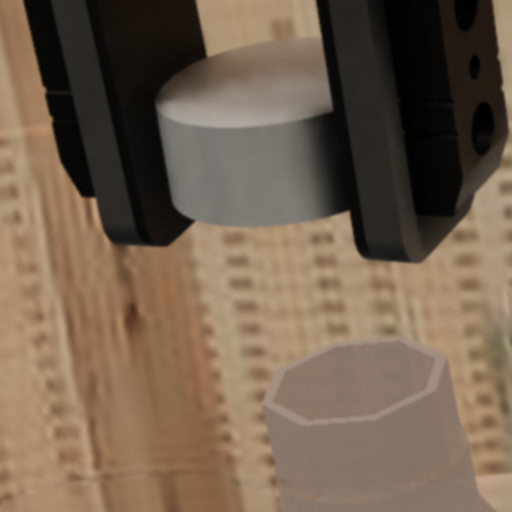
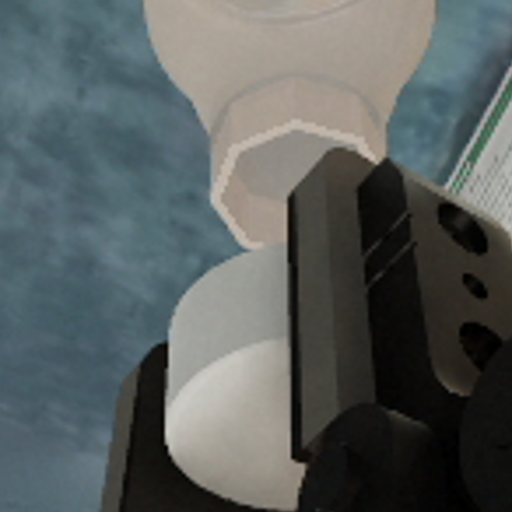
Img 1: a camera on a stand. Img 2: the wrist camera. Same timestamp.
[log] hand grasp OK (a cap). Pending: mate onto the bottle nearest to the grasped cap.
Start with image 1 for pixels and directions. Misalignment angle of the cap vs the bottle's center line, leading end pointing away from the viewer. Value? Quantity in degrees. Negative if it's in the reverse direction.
-2
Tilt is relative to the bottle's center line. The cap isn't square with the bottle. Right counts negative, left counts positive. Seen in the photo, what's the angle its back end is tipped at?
-3°
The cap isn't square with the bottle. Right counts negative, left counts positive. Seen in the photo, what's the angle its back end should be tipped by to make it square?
3°
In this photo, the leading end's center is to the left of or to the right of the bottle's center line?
Left
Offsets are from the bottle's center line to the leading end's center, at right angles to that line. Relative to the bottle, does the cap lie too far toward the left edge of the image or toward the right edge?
It lies too far toward the left edge.
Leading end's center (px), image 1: [290, 179]
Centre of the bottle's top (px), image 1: [354, 379]
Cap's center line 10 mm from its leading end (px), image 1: [278, 105]
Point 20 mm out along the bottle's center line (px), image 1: [325, 242]
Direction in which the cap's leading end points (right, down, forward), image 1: [0.16, 0.90, 0.41]
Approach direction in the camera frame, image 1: [0.21, 0.88, 0.43]
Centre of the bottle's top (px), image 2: [300, 194]
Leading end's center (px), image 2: [303, 335]
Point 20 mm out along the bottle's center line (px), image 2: [306, 294]
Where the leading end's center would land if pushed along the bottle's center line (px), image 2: [295, 178]
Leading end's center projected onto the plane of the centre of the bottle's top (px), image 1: [334, 387]
